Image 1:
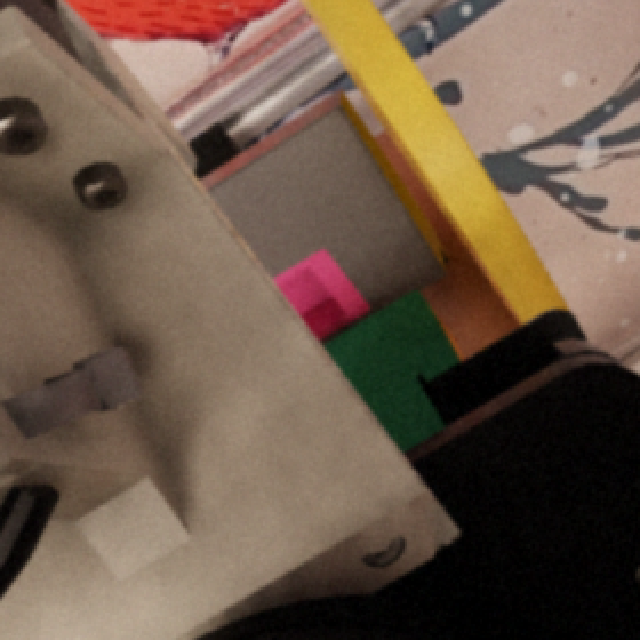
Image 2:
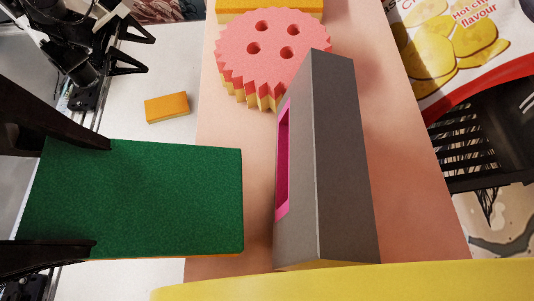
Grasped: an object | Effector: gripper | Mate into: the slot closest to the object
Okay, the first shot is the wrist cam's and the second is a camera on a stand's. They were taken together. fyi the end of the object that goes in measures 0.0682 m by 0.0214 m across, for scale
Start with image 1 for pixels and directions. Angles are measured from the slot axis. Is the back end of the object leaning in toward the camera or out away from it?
toward
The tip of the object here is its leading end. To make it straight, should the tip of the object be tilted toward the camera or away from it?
The tip should be tilted 5° toward the camera.
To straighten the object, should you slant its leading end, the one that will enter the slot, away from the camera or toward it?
toward
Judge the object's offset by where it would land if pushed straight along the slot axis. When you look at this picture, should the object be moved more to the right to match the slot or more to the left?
left
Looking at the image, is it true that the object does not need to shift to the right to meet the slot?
Yes
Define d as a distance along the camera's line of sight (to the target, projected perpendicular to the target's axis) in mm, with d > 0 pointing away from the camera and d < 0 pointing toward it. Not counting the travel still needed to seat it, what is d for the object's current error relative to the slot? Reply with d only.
-7.3
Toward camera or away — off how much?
7.3 mm toward the camera.
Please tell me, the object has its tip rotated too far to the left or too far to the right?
Too far to the left.
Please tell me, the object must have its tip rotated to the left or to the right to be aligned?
To the right.
